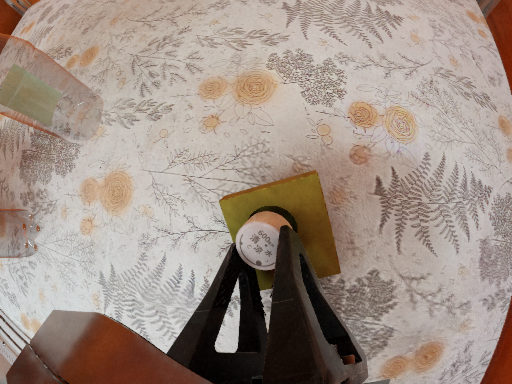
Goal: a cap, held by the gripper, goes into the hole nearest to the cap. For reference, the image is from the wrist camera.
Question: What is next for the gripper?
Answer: Swing the cap's tail end 12° right and 4° toward the camera, pivoting on its leading end. Move the cap 0.7 mm right and 1.8 mm toward the camera. Then push it straight in.
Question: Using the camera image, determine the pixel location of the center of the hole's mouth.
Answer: (271, 230)
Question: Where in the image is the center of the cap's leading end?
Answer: (269, 235)
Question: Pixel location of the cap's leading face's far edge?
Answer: (264, 256)
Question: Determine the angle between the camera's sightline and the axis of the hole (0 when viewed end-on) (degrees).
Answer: 22°
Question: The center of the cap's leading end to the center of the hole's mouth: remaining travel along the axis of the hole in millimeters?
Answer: 3.9 mm
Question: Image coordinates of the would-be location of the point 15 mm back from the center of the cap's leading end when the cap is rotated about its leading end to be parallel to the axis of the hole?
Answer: (266, 247)
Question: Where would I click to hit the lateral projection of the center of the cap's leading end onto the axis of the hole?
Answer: (270, 233)
